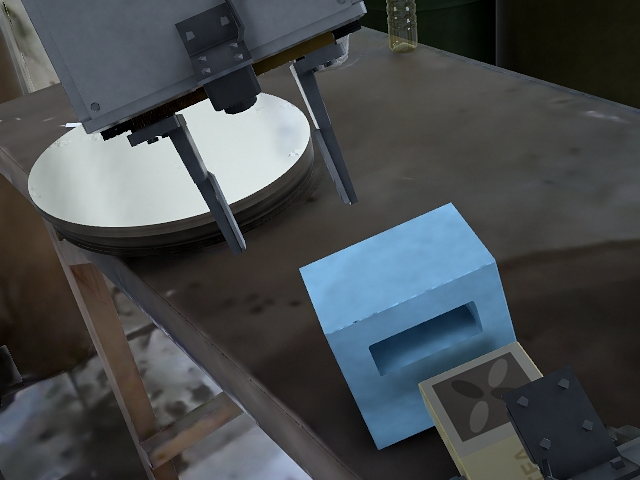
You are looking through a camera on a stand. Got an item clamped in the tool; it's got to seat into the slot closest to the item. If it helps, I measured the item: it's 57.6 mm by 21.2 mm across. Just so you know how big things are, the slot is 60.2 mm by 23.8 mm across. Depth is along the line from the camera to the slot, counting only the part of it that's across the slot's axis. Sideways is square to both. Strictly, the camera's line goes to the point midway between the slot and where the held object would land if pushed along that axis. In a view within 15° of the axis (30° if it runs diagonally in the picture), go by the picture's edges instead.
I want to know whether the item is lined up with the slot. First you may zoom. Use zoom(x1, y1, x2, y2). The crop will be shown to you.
zoom(320, 180, 620, 480)
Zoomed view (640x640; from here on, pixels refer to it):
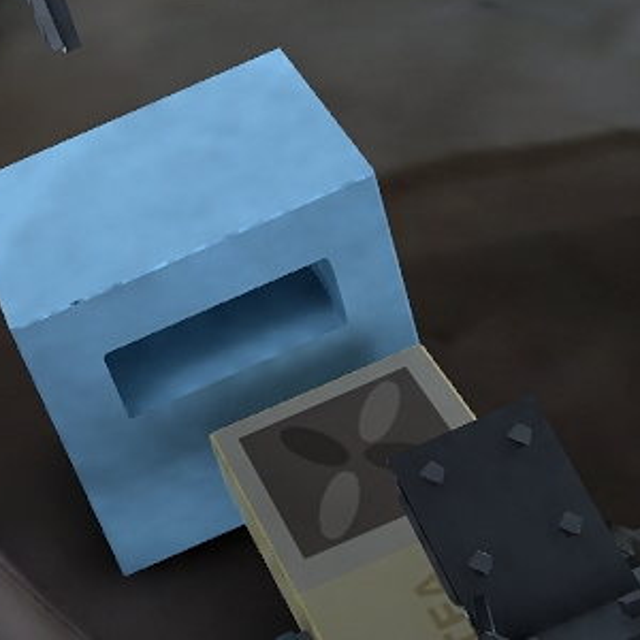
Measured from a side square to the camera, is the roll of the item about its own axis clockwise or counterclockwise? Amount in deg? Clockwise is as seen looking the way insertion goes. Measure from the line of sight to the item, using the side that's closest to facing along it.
11° clockwise
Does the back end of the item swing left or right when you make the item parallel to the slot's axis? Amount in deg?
1° left
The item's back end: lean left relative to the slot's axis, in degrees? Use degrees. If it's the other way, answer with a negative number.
-1
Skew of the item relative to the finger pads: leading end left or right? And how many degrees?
1° right
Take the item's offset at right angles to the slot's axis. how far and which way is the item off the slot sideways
11 mm right
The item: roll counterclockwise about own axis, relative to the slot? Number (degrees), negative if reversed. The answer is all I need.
-2
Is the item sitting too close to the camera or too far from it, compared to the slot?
Too far
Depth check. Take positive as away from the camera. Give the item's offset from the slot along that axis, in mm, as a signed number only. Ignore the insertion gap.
+26
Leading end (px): [322, 414]
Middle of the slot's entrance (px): [227, 338]
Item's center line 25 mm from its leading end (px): [365, 484]
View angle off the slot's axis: 45°
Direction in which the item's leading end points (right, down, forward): [-0.25, -0.52, 0.82]
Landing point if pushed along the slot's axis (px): [302, 381]
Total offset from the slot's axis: 28 mm
